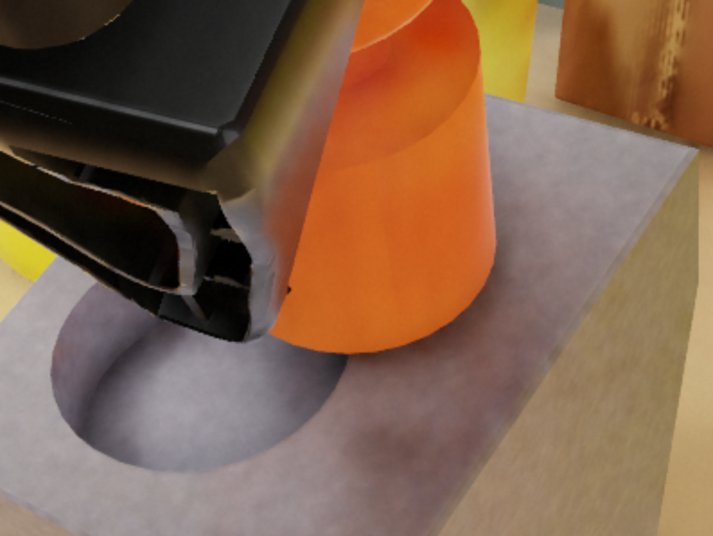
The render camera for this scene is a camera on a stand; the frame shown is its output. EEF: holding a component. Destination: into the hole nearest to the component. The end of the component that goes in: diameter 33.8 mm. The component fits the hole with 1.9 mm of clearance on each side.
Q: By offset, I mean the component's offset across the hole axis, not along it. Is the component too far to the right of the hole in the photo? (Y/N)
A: Y
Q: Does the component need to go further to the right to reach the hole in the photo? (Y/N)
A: N
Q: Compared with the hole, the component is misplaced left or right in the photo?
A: Right
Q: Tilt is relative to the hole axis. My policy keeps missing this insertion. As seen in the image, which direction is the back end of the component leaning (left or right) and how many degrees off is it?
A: Right, 4 degrees
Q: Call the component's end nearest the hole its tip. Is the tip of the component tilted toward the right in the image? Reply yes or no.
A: no
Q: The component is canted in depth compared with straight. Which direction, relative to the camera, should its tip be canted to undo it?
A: Toward the camera
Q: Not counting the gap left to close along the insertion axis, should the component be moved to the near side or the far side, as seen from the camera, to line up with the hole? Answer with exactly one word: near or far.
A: near
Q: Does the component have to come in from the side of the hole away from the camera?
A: Yes
